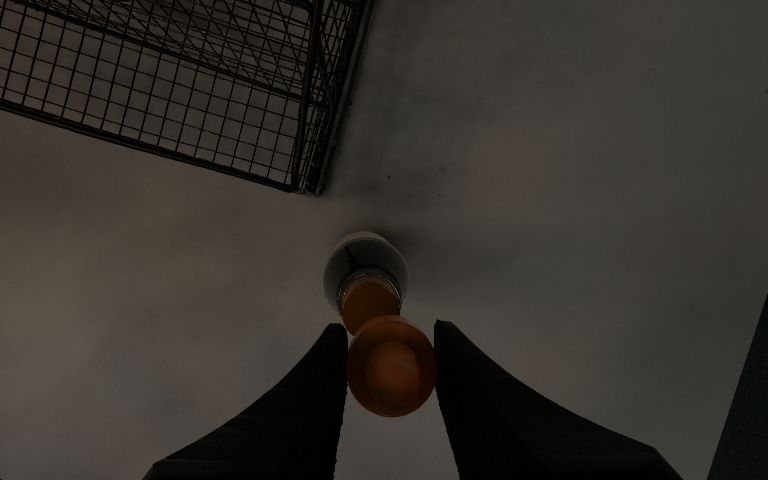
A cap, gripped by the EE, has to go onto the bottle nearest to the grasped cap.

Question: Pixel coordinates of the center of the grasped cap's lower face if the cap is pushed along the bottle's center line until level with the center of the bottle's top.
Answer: (384, 336)

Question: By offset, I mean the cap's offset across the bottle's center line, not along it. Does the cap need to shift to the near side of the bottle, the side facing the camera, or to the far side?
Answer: near

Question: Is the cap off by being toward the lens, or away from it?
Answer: Away from the lens, 11.4 mm.

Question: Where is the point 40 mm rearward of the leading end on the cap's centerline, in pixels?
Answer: (395, 385)

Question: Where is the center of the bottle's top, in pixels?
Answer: (371, 313)

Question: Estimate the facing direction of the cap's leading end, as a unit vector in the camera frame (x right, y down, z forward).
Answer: [-0.02, 0.16, 0.99]

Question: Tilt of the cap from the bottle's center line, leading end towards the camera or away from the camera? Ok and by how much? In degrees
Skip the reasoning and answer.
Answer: Away, 15°

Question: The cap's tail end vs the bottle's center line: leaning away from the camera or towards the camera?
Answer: Towards

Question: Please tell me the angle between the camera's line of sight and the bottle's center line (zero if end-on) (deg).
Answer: 17°

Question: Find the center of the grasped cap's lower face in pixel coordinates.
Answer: (389, 357)

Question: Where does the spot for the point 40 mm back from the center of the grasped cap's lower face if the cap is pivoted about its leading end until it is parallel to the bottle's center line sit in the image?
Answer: (405, 424)
